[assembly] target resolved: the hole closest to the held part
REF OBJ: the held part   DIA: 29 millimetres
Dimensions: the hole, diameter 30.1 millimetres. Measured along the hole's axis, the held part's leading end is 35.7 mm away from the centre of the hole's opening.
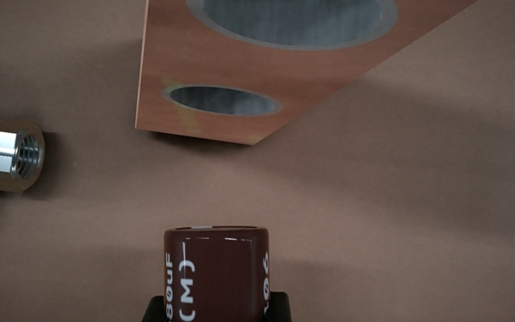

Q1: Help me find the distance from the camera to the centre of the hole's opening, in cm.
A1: 16.0 cm
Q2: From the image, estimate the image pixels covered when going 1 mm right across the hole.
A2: 3.5
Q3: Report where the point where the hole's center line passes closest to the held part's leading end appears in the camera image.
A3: (208, 226)
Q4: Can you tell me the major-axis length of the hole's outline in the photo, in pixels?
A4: 106
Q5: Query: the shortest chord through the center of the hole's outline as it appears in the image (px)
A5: 25
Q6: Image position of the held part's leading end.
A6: (216, 227)
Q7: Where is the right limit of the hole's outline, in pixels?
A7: (274, 108)
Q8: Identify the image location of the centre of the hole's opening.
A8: (222, 101)
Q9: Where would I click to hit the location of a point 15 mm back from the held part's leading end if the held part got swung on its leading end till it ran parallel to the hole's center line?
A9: (210, 282)
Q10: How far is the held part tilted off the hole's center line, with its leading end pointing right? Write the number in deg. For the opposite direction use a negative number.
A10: -7
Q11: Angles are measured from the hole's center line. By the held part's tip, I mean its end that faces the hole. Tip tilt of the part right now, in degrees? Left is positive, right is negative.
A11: +7°
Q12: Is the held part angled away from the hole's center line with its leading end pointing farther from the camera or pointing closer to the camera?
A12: Closer
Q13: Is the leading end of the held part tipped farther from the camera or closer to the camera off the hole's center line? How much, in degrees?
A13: 4 deg closer
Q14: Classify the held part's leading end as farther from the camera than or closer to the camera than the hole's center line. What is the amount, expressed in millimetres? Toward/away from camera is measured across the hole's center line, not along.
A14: 0.4 mm closer
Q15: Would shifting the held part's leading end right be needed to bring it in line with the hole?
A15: No
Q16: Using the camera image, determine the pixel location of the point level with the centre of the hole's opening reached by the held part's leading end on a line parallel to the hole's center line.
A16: (230, 102)
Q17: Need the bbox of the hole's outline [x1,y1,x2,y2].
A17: [169, 86, 274, 114]
